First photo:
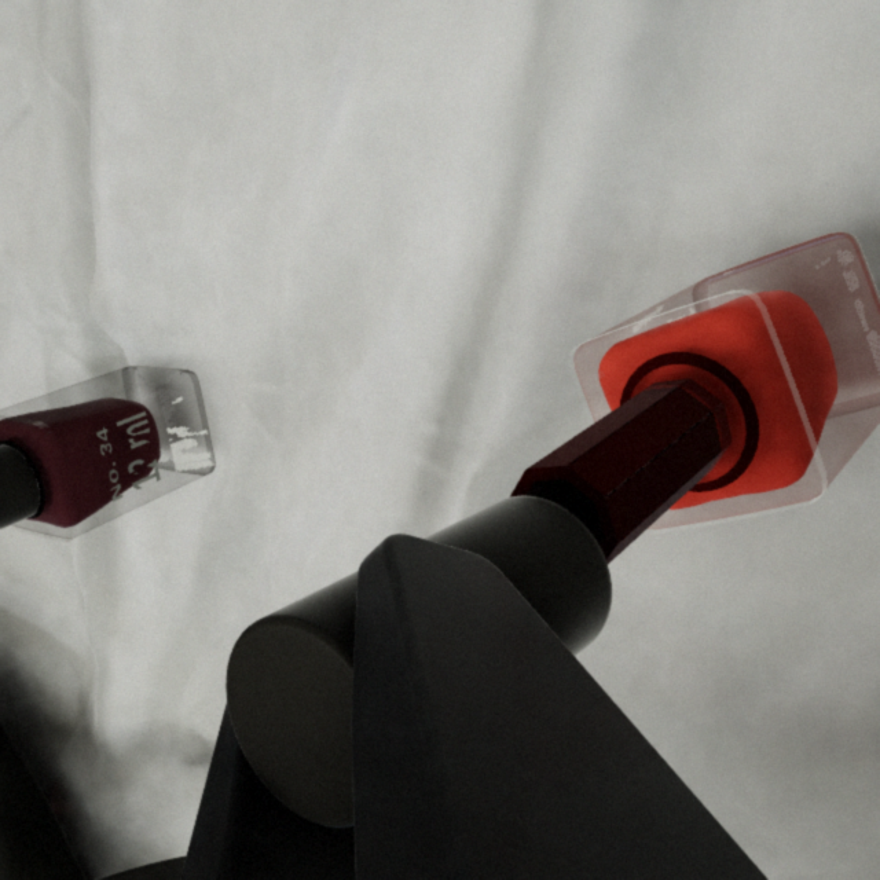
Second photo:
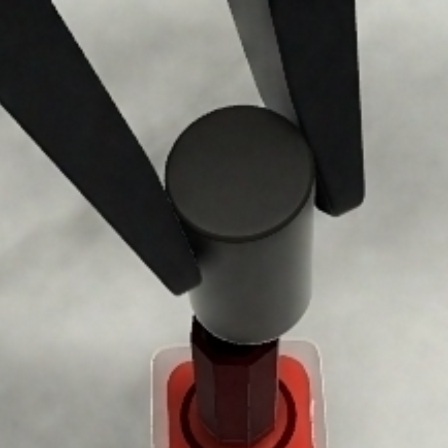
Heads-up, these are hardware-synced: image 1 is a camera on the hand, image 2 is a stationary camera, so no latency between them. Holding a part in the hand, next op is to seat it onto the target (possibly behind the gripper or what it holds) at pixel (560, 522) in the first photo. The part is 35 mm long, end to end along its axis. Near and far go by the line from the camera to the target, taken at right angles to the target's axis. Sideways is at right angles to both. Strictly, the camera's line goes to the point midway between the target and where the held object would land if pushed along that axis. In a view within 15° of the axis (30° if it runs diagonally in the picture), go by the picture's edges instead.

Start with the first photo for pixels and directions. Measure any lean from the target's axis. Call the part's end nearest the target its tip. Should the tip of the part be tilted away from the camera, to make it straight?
No
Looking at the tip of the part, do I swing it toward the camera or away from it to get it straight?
Toward
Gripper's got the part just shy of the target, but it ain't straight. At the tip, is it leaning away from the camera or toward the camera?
Away
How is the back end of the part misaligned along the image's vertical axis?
Tilted up
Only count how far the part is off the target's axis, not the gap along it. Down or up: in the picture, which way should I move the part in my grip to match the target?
up
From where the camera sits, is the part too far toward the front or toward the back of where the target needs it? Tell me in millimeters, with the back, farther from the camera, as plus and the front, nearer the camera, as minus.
+3.5 mm
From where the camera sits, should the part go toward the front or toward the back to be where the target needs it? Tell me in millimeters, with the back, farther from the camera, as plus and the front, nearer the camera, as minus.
-3.5 mm
